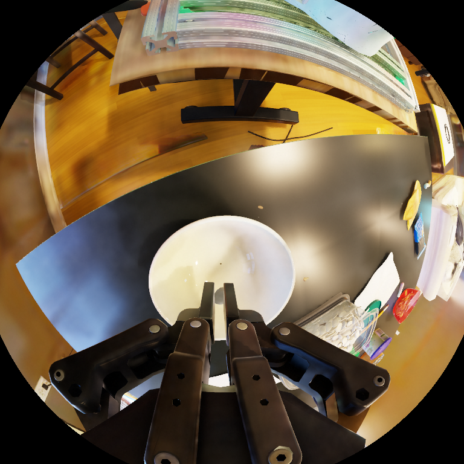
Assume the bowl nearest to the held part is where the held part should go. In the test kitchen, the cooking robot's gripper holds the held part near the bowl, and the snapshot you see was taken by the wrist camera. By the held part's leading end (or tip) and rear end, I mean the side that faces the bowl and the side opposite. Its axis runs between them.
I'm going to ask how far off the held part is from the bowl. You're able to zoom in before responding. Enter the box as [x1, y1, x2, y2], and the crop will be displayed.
[100, 130, 360, 390]
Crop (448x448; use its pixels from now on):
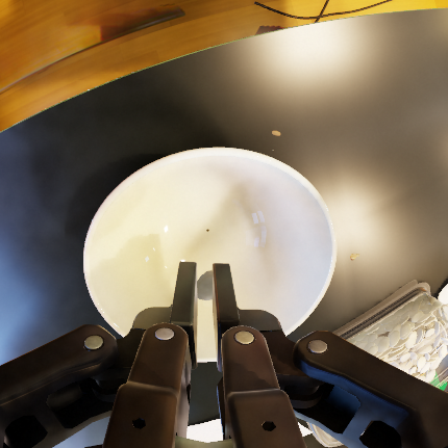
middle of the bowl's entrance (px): (216, 280)
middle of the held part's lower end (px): (208, 283)
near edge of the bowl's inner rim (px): (193, 157)
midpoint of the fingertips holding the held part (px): (209, 283)
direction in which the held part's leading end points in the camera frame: [-0.12, -0.56, 0.82]
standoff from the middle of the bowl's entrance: 0.8 cm
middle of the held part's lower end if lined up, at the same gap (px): (218, 291)
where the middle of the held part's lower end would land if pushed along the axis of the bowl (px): (206, 272)

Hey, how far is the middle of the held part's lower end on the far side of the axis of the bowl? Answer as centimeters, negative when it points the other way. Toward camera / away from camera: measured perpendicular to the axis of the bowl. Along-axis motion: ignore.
-0.5

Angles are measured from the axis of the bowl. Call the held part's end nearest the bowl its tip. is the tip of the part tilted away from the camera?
no

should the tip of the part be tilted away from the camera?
yes

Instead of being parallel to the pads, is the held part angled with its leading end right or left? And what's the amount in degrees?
Hard to tell from this view: probably between 36 deg left and 0 deg. A closer look or another angle would help.

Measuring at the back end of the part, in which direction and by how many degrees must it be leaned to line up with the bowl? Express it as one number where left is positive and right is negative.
-4°

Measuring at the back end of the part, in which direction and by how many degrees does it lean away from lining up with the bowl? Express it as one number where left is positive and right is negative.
+4°
